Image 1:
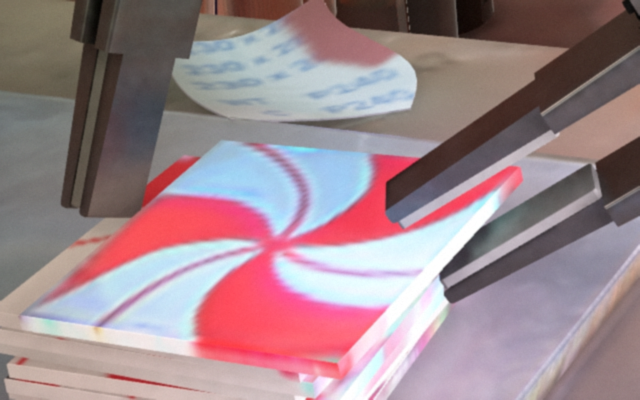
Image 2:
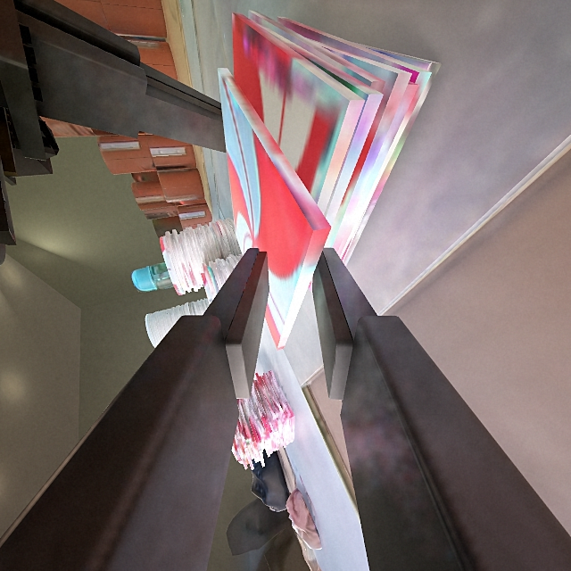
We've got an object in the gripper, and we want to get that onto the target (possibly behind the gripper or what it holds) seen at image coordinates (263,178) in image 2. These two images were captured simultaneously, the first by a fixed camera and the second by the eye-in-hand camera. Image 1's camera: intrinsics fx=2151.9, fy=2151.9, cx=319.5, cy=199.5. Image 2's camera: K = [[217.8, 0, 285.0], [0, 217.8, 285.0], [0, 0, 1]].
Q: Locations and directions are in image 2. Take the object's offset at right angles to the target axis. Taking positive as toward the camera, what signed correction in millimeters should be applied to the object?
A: -10 mm
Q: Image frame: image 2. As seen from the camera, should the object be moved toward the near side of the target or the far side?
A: far
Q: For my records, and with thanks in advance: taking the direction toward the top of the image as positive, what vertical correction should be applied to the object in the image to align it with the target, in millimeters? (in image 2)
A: +26 mm
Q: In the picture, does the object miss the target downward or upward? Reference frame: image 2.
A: It misses downward in the picture.
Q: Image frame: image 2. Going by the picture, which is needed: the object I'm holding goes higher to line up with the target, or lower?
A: higher
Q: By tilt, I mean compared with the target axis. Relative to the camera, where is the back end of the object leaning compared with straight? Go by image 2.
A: Away from the camera
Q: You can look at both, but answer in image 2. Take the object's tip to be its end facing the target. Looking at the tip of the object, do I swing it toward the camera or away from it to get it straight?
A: Away
